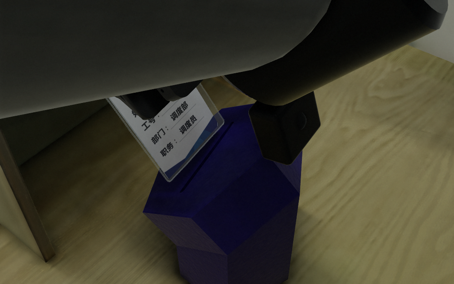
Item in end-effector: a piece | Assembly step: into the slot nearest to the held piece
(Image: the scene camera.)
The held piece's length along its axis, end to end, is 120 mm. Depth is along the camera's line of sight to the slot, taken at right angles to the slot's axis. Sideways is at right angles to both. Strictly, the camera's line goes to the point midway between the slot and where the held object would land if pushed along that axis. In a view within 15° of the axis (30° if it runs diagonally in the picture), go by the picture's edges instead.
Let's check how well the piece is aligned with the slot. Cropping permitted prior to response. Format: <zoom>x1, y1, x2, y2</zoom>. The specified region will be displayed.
<zoom>150, 100, 280, 230</zoom>
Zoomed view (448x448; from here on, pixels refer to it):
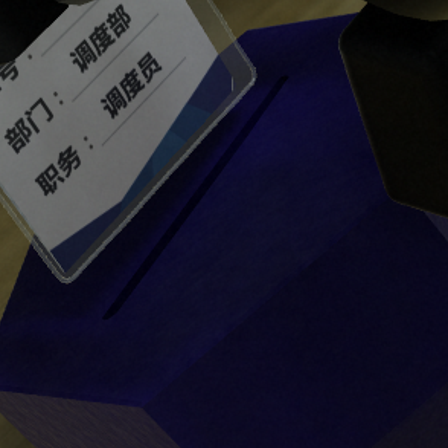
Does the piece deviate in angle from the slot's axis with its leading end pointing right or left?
left
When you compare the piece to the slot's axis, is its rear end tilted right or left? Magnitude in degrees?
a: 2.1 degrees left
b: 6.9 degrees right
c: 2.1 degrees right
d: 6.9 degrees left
b
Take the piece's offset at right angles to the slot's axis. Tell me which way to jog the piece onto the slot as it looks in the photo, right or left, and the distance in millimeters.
Right, 3.9 millimeters
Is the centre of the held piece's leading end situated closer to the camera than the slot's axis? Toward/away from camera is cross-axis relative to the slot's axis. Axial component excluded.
no
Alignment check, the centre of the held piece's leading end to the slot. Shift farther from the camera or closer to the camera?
closer
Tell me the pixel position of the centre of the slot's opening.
(200, 192)
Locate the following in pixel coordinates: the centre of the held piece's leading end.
(167, 180)
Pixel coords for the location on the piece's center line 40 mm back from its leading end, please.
(77, 46)
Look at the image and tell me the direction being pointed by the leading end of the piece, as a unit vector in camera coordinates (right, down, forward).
[0.49, 0.76, 0.43]
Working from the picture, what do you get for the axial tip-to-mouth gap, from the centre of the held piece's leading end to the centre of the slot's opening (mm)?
7.1 mm
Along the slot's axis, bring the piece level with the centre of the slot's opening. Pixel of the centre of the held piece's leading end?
(185, 200)
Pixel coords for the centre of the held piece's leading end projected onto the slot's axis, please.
(182, 172)
